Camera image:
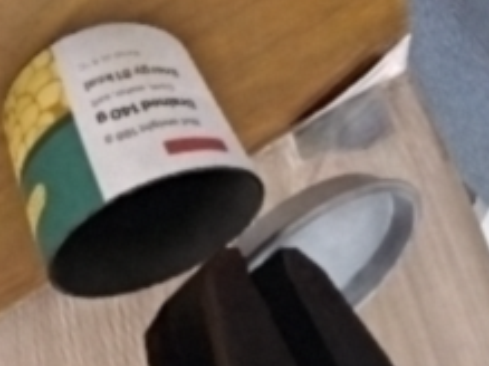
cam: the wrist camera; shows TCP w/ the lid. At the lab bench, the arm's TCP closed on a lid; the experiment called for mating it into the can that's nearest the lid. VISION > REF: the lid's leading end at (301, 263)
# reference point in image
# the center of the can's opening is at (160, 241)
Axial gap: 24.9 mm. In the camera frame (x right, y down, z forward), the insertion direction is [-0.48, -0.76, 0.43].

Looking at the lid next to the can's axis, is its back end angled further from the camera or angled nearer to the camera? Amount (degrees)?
Nearer, 12 degrees

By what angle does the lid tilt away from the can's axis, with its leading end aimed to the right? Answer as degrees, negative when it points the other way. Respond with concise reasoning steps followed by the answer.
Leading end at (301, 263)
10 mm back along its center line: (324, 292)
If it were straight, that would be at (321, 297)
The difference has a component of 4.3 px to the right
At about 4.04 px/mm, that's 4.3 / 4.04 = 1.1 mm
Its back end leans asin(1.1 / 10) = 6° that way, so its leading end points to the left
Answer: -6

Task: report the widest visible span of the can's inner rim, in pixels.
223 px

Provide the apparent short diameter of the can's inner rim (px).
93 px

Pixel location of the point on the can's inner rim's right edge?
(260, 189)

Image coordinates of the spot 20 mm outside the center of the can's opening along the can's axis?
(190, 305)

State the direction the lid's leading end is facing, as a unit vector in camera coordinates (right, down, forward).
[-0.56, -0.59, 0.58]

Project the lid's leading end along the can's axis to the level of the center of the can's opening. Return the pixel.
(255, 186)

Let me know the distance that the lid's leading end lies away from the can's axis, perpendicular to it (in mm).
30.3 mm
